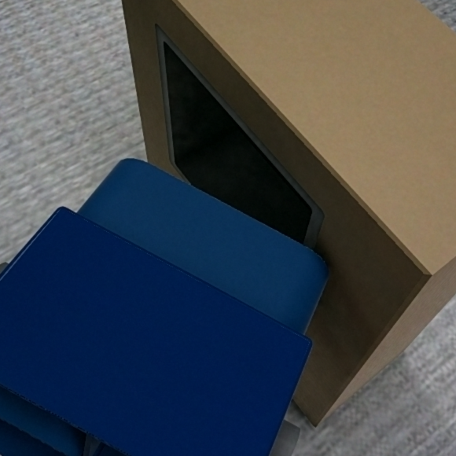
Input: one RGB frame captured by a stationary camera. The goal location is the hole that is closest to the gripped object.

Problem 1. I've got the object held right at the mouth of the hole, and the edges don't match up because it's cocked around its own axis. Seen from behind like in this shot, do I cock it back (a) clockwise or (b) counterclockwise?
b
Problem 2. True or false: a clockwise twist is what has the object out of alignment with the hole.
True
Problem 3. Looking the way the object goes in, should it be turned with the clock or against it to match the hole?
Against it
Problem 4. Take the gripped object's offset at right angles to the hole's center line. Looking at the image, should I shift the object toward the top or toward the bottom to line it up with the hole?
Shift it toward the top of the image.
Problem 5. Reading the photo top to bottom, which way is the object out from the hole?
Toward the bottom
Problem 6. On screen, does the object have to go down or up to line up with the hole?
Up
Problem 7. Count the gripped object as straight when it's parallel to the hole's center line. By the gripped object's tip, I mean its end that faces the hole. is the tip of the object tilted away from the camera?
yes
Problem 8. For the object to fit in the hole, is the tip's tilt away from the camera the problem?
Yes
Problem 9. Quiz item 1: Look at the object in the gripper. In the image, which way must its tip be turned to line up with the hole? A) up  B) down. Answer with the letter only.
B
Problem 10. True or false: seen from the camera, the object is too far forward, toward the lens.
True
